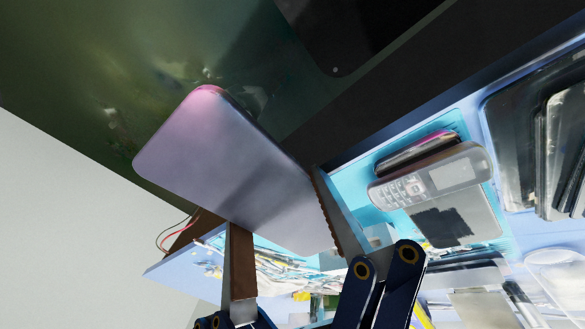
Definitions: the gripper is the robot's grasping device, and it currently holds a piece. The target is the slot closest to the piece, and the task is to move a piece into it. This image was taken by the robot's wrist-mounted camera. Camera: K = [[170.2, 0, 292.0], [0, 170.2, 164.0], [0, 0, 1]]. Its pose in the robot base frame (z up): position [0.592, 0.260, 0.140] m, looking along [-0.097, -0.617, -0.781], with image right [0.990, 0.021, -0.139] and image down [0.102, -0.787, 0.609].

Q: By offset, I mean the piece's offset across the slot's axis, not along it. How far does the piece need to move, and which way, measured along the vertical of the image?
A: 5 mm toward the top

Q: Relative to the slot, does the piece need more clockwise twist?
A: Yes.

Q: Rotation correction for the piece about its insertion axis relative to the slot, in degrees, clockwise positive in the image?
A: +9

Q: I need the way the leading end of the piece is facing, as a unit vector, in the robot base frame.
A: [0.63, -0.77, -0.14]

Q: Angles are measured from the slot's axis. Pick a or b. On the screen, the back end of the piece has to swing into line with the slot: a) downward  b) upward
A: a

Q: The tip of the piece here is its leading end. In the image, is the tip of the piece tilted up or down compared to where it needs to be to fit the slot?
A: down

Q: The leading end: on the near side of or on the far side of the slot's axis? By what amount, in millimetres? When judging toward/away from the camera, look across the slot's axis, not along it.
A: 17 mm to the near side

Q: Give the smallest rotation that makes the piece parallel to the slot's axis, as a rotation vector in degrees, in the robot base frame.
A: [5, 3, 5]

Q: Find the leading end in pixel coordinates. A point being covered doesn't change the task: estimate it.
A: (332, 243)

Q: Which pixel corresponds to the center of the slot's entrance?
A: (352, 246)

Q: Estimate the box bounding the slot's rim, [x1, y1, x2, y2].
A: [328, 235, 381, 256]

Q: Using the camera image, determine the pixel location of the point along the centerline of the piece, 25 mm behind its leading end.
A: (319, 234)

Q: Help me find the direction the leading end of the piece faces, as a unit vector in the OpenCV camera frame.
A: [0.62, 0.58, 0.52]

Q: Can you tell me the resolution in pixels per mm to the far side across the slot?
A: 0.7

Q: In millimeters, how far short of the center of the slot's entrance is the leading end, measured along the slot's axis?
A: Hard to tell at this size: about 53 to 81 mm. A closer look would settle it.

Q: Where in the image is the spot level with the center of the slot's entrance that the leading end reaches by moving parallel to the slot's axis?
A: (363, 255)
